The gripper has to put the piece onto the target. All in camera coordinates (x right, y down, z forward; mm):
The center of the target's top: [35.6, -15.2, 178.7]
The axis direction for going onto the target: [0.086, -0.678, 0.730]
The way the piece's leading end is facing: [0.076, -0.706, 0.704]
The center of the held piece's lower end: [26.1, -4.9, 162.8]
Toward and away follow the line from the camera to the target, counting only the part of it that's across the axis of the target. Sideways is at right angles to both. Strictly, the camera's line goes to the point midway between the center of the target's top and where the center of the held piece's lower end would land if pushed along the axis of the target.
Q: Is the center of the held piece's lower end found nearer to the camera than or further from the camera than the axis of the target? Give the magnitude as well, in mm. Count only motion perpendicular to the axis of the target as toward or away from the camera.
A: 5 mm nearer
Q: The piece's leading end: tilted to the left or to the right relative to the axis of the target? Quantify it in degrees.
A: 0 degrees
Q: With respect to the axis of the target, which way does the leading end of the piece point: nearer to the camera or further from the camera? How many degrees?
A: 2 degrees nearer
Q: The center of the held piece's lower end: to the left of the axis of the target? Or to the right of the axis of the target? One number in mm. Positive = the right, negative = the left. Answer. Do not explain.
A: -7
